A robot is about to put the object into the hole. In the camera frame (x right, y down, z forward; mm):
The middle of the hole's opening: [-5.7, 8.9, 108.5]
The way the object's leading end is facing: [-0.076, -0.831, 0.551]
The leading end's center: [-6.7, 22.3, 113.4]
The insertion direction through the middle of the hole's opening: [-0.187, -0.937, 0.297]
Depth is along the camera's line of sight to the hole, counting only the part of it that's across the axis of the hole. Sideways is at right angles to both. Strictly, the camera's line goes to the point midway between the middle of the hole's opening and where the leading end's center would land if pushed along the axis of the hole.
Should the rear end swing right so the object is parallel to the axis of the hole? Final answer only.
Yes
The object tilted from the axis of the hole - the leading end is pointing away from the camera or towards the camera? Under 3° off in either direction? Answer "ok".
Away
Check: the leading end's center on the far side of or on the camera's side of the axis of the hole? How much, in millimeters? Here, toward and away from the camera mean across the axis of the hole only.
Far side, 8.7 mm
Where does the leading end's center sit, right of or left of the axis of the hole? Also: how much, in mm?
Left, 2.9 mm
